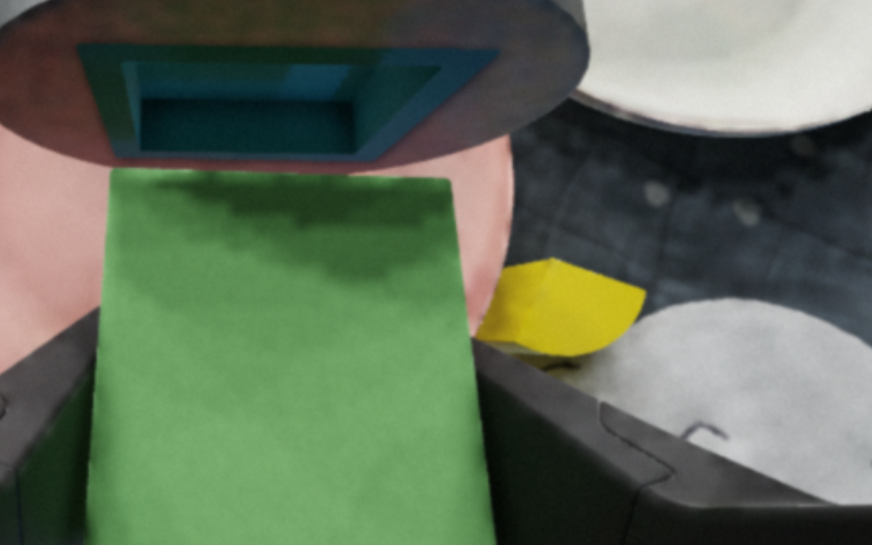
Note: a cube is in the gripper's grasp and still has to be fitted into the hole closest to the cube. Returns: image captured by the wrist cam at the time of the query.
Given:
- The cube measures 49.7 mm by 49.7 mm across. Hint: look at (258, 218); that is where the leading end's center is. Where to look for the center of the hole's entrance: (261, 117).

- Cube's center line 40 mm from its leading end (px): (262, 458)
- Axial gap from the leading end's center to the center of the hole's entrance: 20.9 mm
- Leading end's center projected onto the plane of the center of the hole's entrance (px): (257, 109)
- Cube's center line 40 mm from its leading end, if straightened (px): (262, 454)

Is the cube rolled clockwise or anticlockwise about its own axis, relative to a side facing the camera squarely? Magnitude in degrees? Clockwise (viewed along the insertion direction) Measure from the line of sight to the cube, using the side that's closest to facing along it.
Clockwise, 8°

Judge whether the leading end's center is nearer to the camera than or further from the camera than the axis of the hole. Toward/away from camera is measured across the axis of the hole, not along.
Nearer

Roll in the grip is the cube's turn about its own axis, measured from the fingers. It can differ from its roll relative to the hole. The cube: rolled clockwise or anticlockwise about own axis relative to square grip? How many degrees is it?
Clockwise, 1°

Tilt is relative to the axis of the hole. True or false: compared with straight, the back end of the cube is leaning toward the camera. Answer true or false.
true
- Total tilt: 6°
